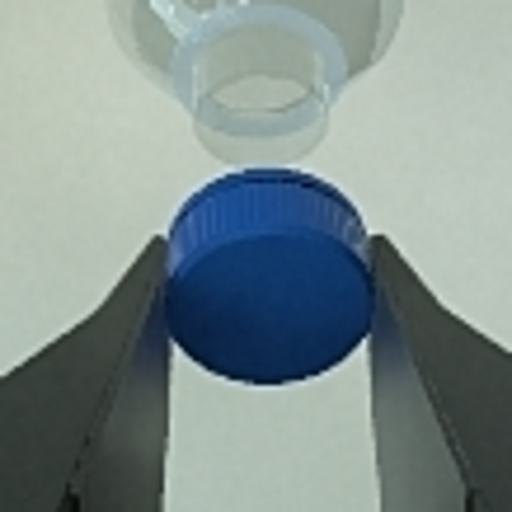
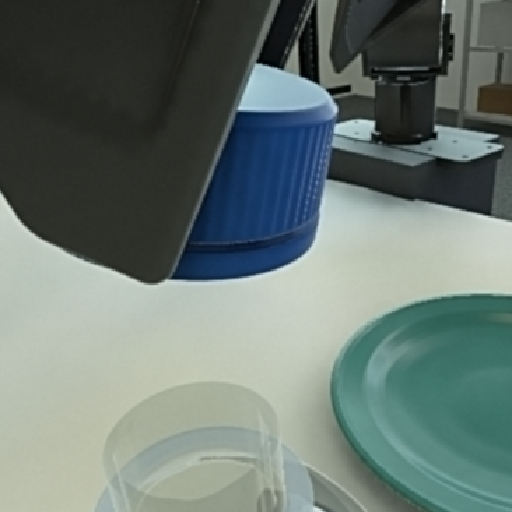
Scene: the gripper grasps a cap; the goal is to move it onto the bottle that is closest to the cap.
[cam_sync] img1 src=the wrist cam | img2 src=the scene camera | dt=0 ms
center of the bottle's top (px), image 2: [192, 436]
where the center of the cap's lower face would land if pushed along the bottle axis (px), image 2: [216, 436]
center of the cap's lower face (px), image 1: [266, 250]
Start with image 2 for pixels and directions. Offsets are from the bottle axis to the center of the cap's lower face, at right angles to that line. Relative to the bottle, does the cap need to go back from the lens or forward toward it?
Back from the lens, 1.0 mm.
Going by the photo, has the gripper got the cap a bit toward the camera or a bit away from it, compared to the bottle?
A bit toward the camera, 1.0 mm.
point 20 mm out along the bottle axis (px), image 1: [265, 204]
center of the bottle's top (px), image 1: [261, 121]
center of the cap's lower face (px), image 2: [181, 213]
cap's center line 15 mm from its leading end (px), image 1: [270, 313]
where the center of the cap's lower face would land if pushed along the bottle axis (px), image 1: [260, 107]
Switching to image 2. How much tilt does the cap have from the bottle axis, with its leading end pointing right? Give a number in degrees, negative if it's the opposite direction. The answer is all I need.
-12
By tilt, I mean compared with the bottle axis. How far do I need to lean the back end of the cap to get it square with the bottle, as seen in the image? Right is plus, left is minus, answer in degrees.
-12°
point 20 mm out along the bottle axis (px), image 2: [170, 311]
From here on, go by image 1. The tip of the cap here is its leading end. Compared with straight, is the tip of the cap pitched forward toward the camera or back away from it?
The tip is pitched back away from the camera.
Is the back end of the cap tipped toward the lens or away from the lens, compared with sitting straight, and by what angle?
Toward the lens, 12°
